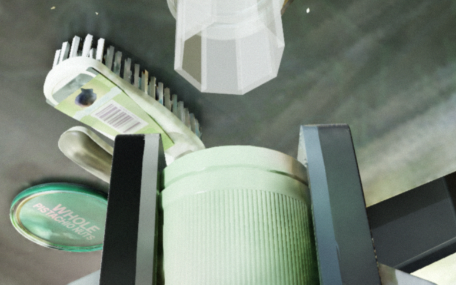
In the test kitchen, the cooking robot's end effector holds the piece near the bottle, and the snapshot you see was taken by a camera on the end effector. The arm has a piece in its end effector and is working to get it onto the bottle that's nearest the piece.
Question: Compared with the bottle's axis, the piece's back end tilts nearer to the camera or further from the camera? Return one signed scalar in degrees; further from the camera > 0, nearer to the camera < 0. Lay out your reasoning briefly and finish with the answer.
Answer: If it were straight, the piece would be seen about 55° from end-on
It's seen about 61° from end-on
Its back end leans 61 - 55 = 6° further from the camera, so its leading end points nearer to the camera
=> 6
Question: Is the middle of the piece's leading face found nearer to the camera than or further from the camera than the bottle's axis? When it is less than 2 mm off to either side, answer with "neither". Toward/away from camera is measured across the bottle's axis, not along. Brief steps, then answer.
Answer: Leading end at [233, 185], bottle at [228, 57]
Gap along the axis ≈ 24.4 mm
Pushed straight on, it lands at [229, 78]
Its miss has a component of 20.2 px further from the camera
Scale that way ≈ 3.82 px/mm
Offset = 20.2 / 3.82 = 5.3 mm
=> Further
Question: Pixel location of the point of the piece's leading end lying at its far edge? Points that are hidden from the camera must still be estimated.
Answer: [234, 219]
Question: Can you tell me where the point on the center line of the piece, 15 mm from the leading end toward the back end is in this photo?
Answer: [237, 274]
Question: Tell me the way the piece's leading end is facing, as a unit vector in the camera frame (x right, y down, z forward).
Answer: [0.02, -0.80, 0.60]
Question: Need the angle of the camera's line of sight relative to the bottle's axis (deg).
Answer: 44°
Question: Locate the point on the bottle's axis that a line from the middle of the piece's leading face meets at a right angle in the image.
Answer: [232, 166]
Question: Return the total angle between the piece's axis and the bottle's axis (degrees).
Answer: 6°
